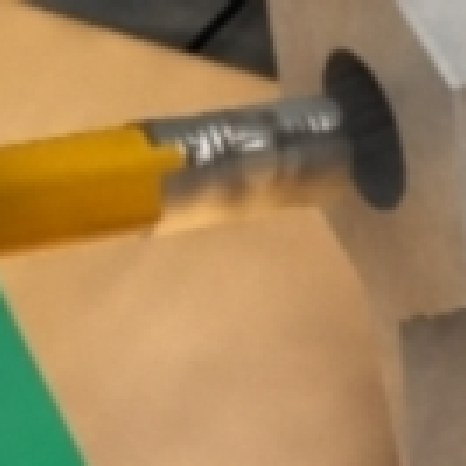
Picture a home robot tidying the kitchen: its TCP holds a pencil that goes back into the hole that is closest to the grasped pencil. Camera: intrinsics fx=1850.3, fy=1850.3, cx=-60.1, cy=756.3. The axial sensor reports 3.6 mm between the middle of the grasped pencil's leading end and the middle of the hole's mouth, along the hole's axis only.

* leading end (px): [322, 150]
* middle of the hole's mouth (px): [362, 130]
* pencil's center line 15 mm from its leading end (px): [138, 182]
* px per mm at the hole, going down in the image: 14.1
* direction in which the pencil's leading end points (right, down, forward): [0.92, -0.25, 0.30]
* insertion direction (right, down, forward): [0.91, -0.40, 0.05]
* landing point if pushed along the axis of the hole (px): [367, 131]

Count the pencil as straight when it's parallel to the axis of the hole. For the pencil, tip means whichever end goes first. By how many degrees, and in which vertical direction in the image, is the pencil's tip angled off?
11° down

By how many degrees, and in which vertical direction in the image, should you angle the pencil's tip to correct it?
11° up

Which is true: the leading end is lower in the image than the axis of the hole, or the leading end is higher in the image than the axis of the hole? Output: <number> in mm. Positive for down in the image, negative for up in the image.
0.2

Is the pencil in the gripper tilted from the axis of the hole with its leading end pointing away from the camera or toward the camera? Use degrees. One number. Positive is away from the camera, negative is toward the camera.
12
